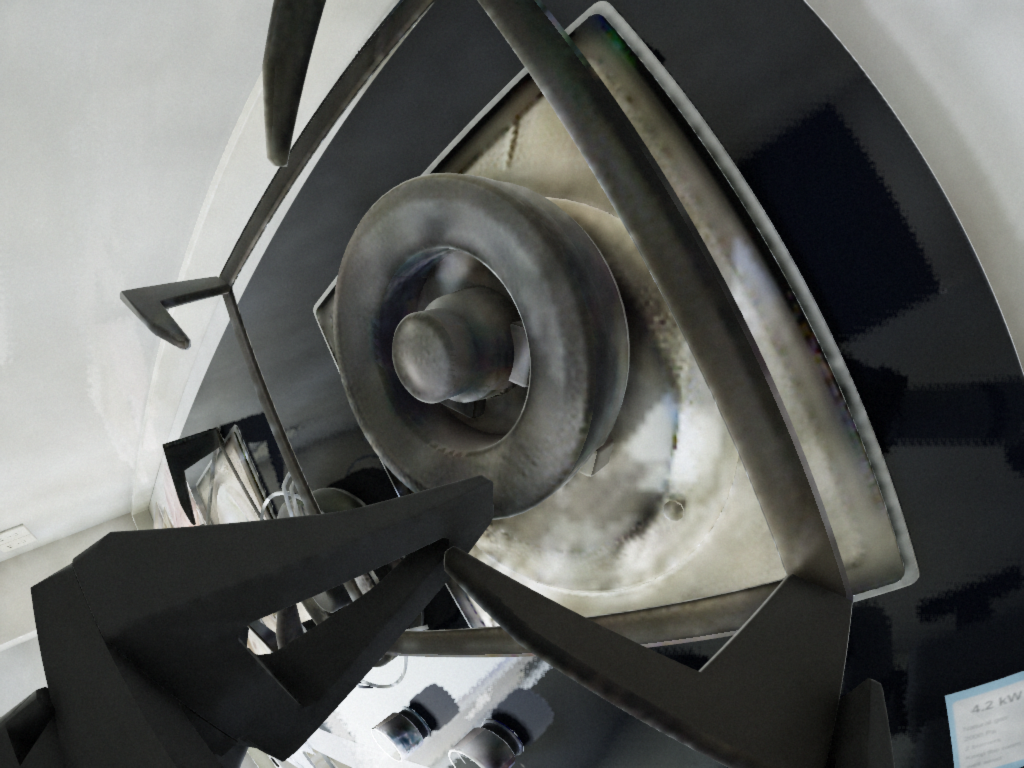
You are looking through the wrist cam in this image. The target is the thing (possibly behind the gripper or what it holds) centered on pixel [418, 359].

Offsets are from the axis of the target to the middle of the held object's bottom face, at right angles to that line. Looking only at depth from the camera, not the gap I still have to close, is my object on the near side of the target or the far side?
It's on the far side.
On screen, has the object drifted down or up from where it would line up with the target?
Down
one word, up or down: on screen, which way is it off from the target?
down
